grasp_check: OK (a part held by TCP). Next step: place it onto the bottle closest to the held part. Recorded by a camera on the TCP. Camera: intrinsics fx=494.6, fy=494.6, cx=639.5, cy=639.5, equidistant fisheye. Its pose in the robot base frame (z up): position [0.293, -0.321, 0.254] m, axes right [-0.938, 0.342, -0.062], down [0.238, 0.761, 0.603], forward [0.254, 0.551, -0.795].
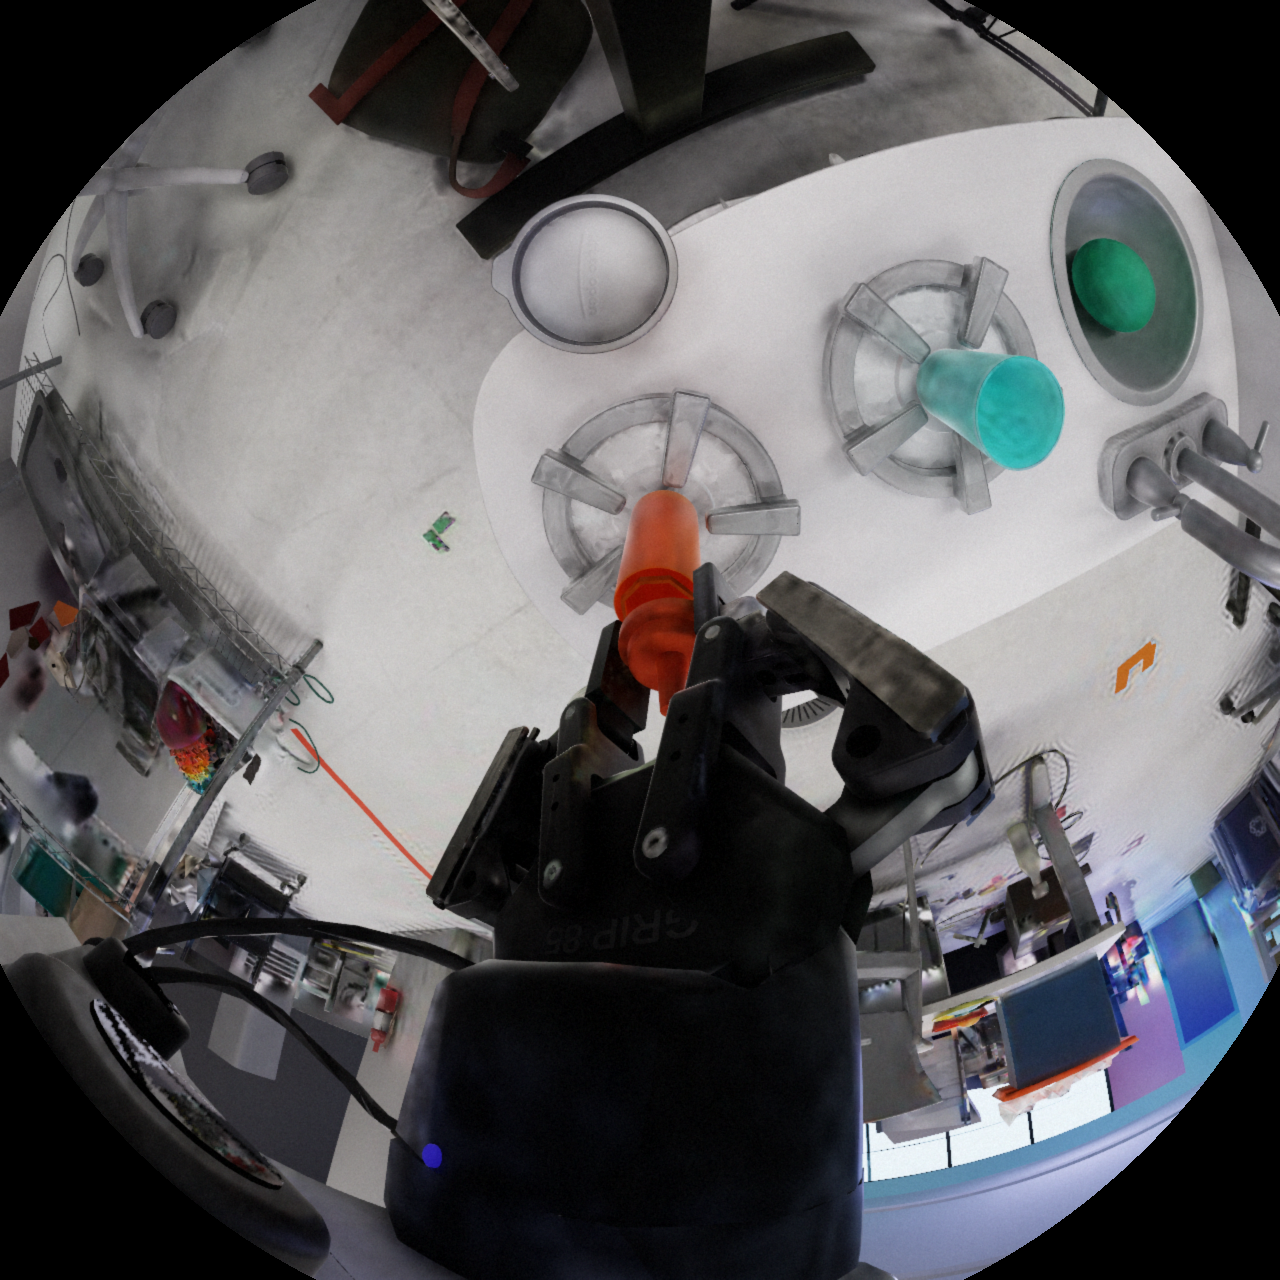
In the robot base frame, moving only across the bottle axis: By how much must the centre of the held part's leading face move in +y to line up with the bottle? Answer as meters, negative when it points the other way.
0.0052

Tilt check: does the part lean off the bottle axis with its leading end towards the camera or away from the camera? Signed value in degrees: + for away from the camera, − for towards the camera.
-4

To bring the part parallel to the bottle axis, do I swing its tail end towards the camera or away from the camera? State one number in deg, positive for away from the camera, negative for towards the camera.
-4

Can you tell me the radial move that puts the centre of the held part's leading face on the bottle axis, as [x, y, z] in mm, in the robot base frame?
[7.7, 5.2, 0.0]

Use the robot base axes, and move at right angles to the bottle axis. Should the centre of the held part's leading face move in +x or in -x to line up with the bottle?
+x

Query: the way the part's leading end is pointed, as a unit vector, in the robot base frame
[-0.02, -0.06, -1.00]

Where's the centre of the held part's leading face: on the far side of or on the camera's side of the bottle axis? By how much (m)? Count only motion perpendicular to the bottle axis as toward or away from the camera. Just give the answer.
camera's side, 0.0075 m

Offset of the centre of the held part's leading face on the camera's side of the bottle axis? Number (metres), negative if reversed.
0.0075

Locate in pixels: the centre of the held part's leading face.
(672, 638)

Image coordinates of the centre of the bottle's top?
(658, 611)

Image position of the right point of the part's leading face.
(725, 640)

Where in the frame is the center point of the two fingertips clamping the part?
(670, 613)

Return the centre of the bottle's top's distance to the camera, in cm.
19.0 cm

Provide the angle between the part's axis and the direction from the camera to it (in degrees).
41°

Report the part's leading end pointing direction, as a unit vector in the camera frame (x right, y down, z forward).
[0.06, -0.65, 0.76]

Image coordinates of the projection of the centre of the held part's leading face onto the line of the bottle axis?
(655, 655)

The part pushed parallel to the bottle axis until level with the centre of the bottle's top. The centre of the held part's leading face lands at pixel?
(673, 595)

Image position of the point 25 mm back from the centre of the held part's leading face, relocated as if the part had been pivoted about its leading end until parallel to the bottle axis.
(671, 690)

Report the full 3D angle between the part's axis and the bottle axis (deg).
4°
